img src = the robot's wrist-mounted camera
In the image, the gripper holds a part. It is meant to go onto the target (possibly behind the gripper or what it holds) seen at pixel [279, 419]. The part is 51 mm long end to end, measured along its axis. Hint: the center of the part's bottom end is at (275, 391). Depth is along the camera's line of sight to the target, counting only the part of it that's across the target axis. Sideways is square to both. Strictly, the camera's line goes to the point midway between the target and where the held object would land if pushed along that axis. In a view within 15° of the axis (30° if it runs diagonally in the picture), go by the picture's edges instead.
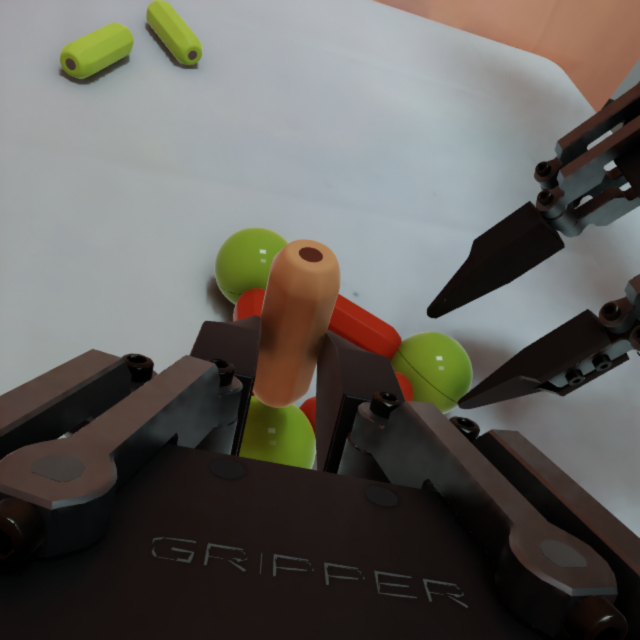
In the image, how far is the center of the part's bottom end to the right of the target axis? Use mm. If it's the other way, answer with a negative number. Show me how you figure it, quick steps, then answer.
Bottom at (275, 391), target at (279, 419)
Gap along the axis ≈ 13.7 mm
Pushed straight on, it lands at (262, 416)
Its miss has a component of 16.9 px to the left
Scale that way ≈ 3.22 px/mm
Offset = 16.9 / 3.22 = 5.2 mm
Answer: -5.2
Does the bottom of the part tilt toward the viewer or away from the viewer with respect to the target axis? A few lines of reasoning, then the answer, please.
If it were straight, the part would be seen about 39° from end-on
It's seen about 42° from end-on
Its tail end leans 42 - 39 = 3° away from the viewer, so its bottom points toward the viewer
Answer: Toward
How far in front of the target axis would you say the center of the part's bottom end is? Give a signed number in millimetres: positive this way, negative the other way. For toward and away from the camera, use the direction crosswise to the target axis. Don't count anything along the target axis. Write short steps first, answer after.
Bottom at (275, 391), target at (279, 419)
Gap along the axis ≈ 13.7 mm
Pushed straight on, it lands at (262, 416)
Its miss has a component of 6.0 px toward the viewer
Scale that way ≈ 2.62 px/mm
Offset = 6.0 / 2.62 = 2.3 mm
Answer: 2.3
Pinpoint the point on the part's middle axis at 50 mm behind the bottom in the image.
(310, 256)
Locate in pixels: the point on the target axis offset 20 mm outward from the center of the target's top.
(300, 383)
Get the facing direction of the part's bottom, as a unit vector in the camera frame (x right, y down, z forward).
[-0.22, 0.73, 0.65]
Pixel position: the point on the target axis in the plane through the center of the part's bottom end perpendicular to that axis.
(293, 395)
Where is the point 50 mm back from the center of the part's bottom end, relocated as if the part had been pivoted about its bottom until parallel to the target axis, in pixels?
(338, 275)
